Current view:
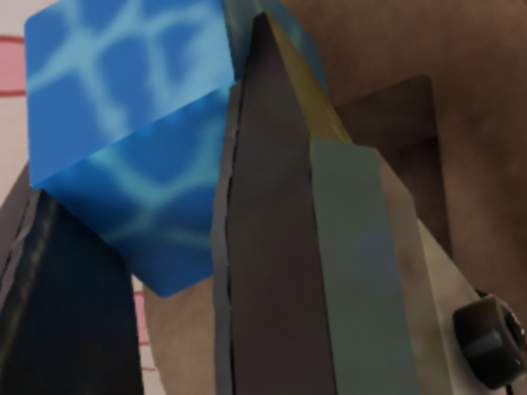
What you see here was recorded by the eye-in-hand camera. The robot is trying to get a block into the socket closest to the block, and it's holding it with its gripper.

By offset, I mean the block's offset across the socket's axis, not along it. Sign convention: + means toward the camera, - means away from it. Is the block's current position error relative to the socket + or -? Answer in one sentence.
The error is -.

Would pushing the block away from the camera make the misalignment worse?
Yes

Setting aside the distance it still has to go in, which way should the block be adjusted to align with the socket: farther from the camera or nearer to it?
Nearer

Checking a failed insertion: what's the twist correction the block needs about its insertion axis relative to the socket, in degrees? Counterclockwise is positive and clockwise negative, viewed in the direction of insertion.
-13°

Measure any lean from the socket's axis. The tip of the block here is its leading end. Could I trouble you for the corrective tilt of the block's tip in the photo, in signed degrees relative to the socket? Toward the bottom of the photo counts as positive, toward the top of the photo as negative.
-13°
